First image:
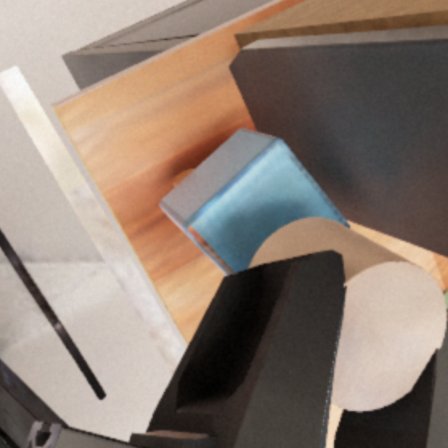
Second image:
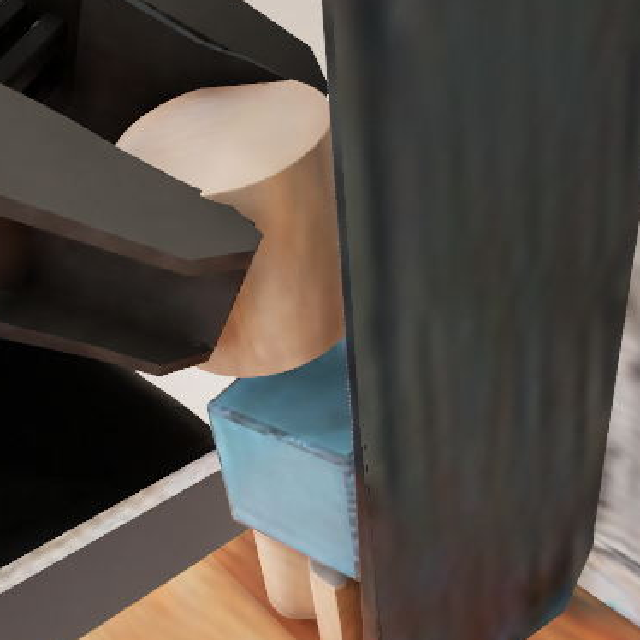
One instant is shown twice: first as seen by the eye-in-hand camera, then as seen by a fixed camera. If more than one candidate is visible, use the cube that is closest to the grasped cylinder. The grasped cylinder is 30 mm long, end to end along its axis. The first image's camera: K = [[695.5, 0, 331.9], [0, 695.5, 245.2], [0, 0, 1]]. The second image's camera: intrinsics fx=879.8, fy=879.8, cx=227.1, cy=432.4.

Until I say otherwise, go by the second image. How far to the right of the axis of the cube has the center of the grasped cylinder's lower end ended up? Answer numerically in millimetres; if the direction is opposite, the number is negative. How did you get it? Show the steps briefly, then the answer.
Leading end at x=264, y=311, cube at x=327, y=379
Gap along the axis ≈ 16.7 mm
Pushed straight on, it lands at x=278, y=397
Its miss has a component of 50.3 px to the left
Scale that way ≈ 6.09 px/mm
Offset = 50.3 / 6.09 = 8.3 mm
Answer: -8.3
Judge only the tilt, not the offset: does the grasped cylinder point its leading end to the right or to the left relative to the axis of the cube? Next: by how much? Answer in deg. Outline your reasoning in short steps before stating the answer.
Leading end at x=264, y=311
20 mm back along its center line: x=235, y=198
If it were straight, that would be at x=243, y=190
The difference has a component of 8.9 px to the left
At about 7.32 px/mm, that's 8.9 / 7.32 = 1.2 mm
Its tail end leans asin(1.2 / 20) = 3° that way, so its leading end points to the right
Answer: right, 3°
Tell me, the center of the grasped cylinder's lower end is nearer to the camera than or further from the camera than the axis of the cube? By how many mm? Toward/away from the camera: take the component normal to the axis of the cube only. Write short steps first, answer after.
The second image: leading end at x=264, y=311, cube at x=327, y=379
The first image: leading end at x=306, y=282, cube at x=273, y=227
Let g be the gap along the axis, d the offset away from the second image's camera, and s the offset to the right in the second image
s ≈ -8.3 mm
In the second image it looks 11.4 mm out along the axis: 0.79 g + 0.61 d + 0.02 s = 11.4
In the first image it looks 12.2 mm out along the axis: 0.41 g - 0.83 d - 0.39 s = 12.2
Solving: g = 16.6 mm, d = -2.6 mm
Answer: nearer, 2.6 mm
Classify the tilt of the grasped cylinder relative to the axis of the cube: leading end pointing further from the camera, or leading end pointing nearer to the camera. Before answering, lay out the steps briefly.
If it were straight, the grasped cylinder would be seen about 57° from end-on
It's seen about 52° from end-on
Its tail end leans 57 - 52 = 5° nearer to the camera, so its leading end points further from the camera
Answer: further
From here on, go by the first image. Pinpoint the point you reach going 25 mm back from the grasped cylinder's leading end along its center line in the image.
x=368, y=328
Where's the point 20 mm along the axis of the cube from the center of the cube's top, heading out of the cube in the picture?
x=306, y=248
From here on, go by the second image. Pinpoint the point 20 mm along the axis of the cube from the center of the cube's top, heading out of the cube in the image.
x=314, y=275
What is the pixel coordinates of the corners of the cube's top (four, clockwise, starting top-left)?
x=200, y=404, x=307, y=311, x=454, y=355, x=351, y=465
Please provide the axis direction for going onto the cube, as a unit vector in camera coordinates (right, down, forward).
[0.17, 0.75, 0.64]
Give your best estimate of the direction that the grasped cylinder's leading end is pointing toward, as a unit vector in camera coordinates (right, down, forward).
[0.23, 0.68, 0.70]
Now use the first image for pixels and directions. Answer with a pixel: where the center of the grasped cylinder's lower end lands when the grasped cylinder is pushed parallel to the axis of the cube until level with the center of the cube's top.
x=278, y=262
